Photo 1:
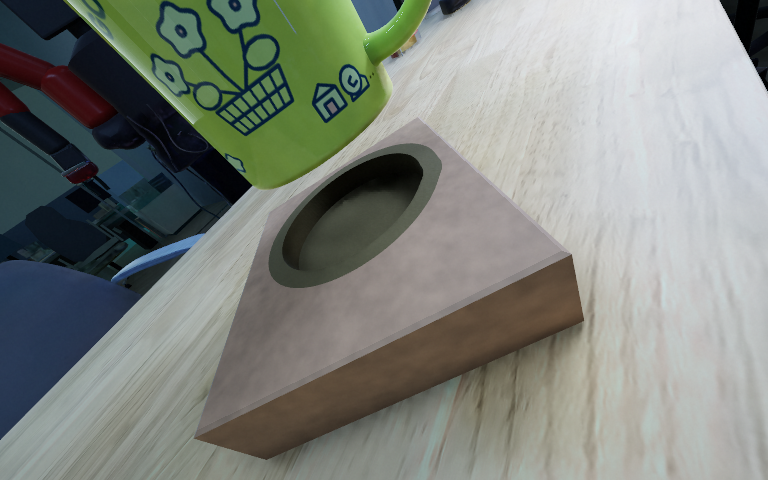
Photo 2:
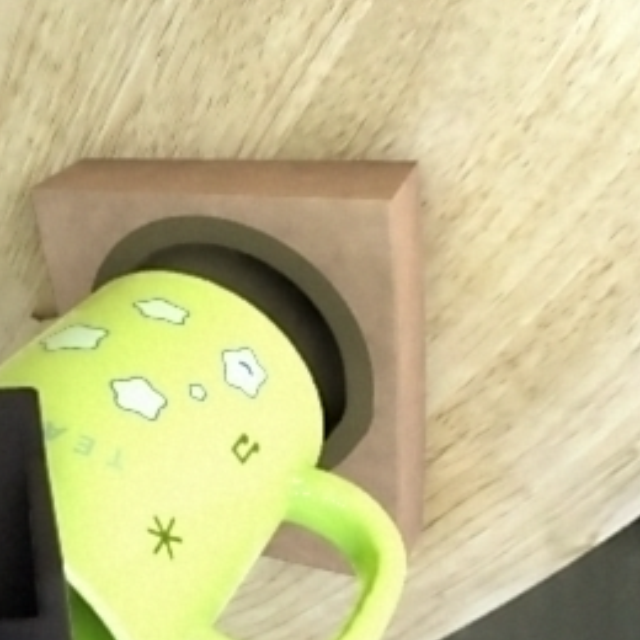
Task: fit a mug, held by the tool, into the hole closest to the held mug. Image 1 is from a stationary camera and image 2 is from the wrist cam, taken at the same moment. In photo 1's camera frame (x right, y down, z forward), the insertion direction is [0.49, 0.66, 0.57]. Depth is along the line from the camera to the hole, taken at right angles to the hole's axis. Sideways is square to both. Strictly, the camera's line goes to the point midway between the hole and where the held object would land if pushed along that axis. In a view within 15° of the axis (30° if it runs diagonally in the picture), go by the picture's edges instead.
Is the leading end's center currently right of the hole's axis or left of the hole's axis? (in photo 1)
Right
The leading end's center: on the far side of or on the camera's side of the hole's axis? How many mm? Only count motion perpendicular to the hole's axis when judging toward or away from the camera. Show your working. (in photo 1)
Photo 1: leading end at [322, 136], hole at [347, 204]
Photo 2: leading end at [193, 394], hole at [222, 363]
Let g be the gap along the axis, d the offset away from photo 1's camera, and s the offset to the right in photo 1
s ≈ 10.9 mm
In photo 1 it looks 34.3 mm out along the axis: 0.91 g + 0.42 d - 0.02 s = 34.3
In photo 2 it looks -0.5 mm across the axis (right is positive): -0.8 d + 0.61 s = -0.5
Solving: g = 33.8 mm, d = 8.9 mm
So: Far side, 8.9 mm
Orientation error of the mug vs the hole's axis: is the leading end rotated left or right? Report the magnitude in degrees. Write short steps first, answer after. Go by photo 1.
Leading end at [322, 136]
50 mm back along its center line: [245, 29]
If it were straight, that would be at [246, 29]
The difference has a component of 1.6 px left
At about 2.49 px/mm, that's 1.6 / 2.49 = 0.6 mm
Its back end leans asin(0.6 / 50) = 1° that way, so its leading end points right
So: Right, 1 degree
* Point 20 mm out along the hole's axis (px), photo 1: [325, 175]
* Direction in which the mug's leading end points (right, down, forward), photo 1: [0.50, 0.65, 0.57]
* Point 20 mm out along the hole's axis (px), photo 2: [194, 395]
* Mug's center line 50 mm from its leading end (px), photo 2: [98, 498]
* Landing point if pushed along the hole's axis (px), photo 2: [242, 338]
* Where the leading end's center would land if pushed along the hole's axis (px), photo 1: [359, 187]
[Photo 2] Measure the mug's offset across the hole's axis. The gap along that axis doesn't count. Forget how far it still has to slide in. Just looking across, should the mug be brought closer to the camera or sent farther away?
farther away
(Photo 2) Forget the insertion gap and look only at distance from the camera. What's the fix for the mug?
Move it away from the camera.
